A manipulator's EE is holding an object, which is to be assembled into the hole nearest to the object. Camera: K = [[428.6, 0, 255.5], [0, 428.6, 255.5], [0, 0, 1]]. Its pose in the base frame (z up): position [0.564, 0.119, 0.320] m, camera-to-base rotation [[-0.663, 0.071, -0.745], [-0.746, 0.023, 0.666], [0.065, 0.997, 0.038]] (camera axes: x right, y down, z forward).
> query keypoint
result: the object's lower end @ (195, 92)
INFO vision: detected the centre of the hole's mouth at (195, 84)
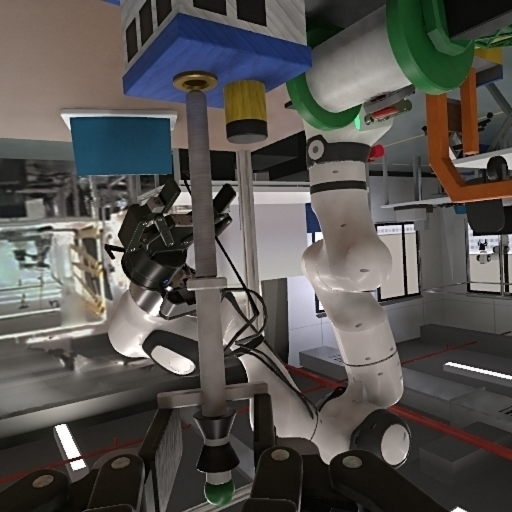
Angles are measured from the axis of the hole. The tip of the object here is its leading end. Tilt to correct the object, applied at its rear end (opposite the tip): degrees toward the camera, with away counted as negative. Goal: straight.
-7°
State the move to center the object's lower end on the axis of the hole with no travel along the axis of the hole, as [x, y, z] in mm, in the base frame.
[1.4, -2.0, 0.0]
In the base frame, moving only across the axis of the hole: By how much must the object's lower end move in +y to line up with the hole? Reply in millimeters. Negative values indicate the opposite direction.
-2
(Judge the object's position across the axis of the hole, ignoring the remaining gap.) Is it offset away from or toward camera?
Away
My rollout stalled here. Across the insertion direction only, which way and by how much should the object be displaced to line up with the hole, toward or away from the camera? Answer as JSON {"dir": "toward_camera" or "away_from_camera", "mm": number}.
{"dir": "toward_camera", "mm": 2}
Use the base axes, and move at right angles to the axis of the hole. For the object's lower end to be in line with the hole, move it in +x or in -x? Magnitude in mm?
1 mm +x
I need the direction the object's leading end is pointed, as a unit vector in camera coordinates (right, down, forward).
[-0.07, -0.99, 0.08]
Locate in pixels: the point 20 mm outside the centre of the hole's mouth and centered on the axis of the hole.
(199, 137)
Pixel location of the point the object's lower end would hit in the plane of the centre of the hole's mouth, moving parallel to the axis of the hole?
(195, 87)
